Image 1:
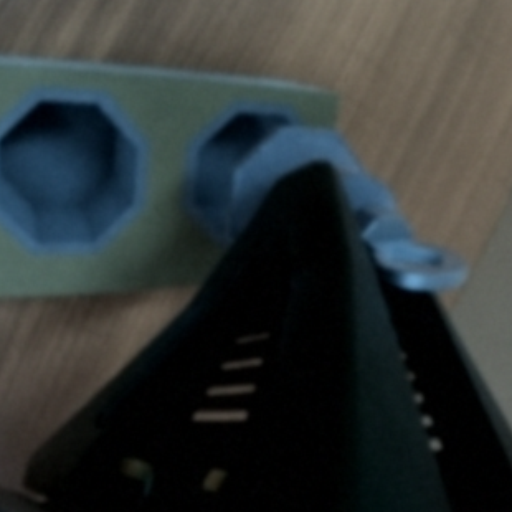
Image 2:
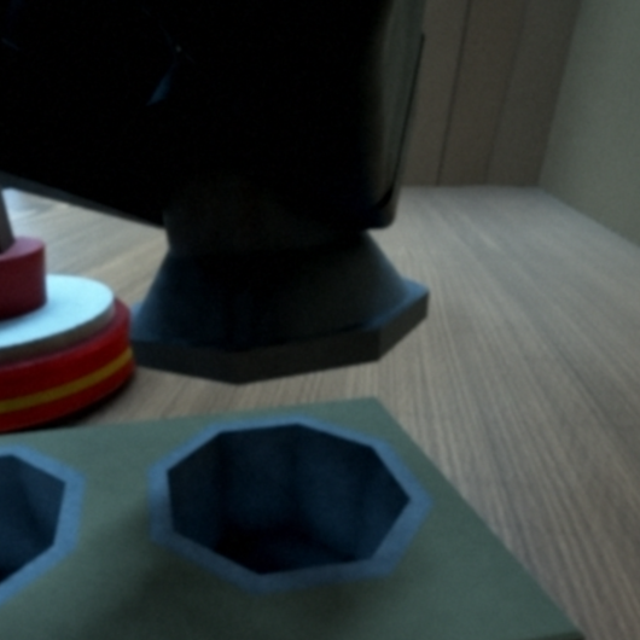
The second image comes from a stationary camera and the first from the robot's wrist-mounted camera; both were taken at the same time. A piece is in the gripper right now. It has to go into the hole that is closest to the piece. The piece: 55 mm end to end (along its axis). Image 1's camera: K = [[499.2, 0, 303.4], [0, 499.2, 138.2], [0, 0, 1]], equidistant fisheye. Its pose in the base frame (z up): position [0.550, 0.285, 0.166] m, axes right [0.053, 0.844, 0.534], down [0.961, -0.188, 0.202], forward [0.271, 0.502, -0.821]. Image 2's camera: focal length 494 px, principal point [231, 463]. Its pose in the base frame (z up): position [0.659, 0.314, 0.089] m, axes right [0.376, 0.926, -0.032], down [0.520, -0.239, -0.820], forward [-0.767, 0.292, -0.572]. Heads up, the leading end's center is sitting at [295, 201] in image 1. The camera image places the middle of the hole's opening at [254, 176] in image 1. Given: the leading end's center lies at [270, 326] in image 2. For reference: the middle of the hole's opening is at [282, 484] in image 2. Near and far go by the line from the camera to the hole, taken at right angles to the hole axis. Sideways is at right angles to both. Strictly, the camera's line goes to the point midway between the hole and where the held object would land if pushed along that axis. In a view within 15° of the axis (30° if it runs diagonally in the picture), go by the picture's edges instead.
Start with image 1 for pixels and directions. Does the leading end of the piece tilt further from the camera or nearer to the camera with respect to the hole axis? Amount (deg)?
further, 5 deg
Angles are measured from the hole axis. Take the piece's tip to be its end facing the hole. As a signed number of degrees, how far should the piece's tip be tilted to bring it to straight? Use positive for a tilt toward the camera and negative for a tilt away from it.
+5°
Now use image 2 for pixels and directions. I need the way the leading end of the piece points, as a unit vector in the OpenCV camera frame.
[0.12, 0.84, 0.53]
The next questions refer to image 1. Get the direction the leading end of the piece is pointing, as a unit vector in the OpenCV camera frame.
[-0.48, -0.14, 0.87]
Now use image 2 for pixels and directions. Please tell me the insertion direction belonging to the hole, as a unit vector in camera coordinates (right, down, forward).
[0.03, 0.82, 0.57]
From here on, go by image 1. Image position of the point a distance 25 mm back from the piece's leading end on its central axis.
[350, 230]
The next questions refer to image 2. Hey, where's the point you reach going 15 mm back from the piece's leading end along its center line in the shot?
[261, 203]
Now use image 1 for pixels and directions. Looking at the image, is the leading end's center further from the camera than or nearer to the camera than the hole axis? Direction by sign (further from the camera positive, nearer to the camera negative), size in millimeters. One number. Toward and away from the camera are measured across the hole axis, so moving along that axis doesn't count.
-2.3
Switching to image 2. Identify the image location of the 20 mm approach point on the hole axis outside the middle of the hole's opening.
[286, 373]
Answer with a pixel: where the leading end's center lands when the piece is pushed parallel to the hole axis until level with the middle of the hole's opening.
[268, 482]
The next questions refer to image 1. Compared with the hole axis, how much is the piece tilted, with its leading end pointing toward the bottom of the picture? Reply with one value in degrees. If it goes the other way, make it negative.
1
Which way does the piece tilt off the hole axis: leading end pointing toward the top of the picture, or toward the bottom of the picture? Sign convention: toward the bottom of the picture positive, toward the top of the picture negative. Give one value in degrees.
1
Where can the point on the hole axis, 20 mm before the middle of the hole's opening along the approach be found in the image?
[288, 196]
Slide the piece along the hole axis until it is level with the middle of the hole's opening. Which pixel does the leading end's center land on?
[248, 173]
